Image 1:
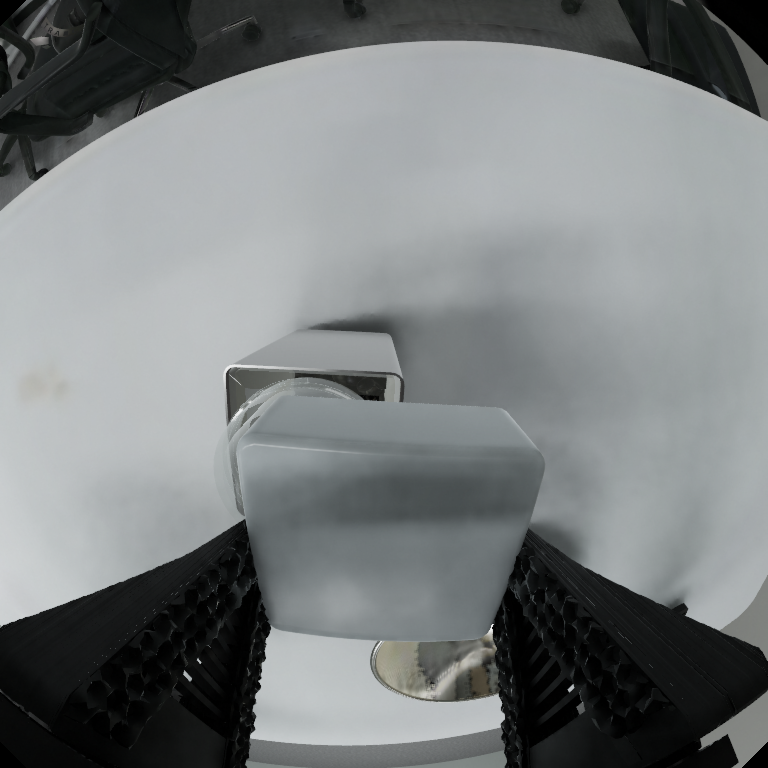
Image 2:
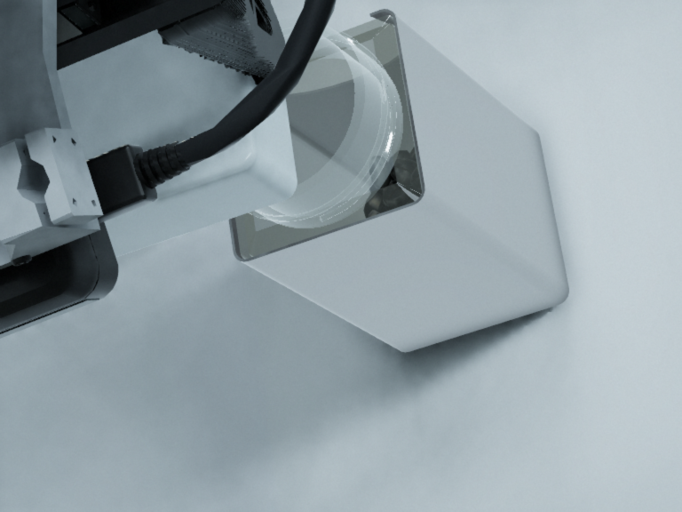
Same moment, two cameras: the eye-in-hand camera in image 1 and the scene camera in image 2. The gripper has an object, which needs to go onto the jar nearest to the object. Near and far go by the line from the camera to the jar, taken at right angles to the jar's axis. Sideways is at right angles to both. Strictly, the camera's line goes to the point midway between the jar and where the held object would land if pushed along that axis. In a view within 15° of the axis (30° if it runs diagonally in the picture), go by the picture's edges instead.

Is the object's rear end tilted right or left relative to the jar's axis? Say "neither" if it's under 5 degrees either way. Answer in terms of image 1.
neither
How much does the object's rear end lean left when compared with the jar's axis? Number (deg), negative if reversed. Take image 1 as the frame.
1
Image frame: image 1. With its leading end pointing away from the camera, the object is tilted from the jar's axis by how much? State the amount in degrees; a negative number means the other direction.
-1
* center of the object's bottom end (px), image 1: (385, 505)
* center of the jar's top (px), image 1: (298, 486)
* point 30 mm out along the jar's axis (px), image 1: (272, 556)
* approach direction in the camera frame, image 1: [-0.02, -0.26, 0.97]
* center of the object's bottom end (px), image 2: (187, 128)
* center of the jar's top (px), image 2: (277, 109)
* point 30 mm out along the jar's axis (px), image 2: (220, 71)
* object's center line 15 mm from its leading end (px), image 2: (159, 108)
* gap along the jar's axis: 5.3 mm
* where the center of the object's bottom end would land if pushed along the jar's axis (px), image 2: (197, 135)
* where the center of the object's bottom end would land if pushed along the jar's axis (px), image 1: (385, 495)
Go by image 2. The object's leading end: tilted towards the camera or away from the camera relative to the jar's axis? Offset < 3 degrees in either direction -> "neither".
neither
